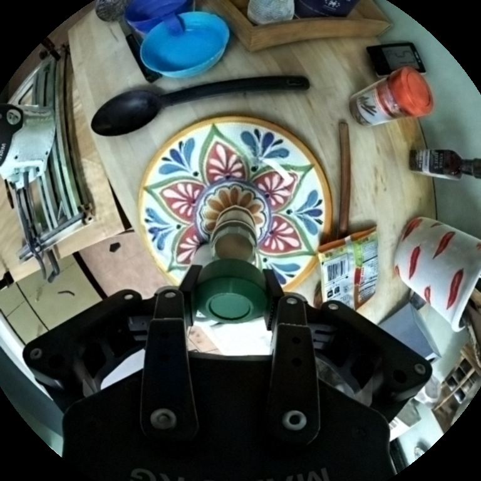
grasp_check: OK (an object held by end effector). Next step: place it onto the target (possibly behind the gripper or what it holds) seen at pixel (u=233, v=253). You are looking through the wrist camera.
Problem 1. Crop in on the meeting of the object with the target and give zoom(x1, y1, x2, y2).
zoom(150, 200, 290, 340)
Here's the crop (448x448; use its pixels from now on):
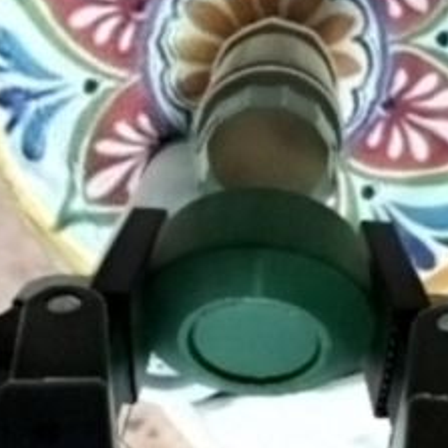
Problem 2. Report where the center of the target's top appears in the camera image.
[266, 170]
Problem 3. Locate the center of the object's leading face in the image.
[259, 270]
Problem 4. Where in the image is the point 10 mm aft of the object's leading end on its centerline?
[257, 309]
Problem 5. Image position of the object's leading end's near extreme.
[266, 185]
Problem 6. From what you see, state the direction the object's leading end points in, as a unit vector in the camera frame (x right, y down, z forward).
[0.02, -0.53, 0.85]
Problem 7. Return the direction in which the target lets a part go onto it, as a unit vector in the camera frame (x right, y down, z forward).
[0.00, -0.33, 0.94]
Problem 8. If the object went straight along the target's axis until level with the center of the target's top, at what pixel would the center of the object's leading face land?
[265, 190]
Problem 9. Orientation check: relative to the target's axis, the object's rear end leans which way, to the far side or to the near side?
far side
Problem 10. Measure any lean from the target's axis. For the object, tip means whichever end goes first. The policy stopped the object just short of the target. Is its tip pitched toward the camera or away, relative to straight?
Its tip is pitched toward the camera.
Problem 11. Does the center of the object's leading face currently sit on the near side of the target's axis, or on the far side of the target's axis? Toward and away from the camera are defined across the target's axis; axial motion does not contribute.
far side
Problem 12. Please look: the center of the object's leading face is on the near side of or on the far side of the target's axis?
far side
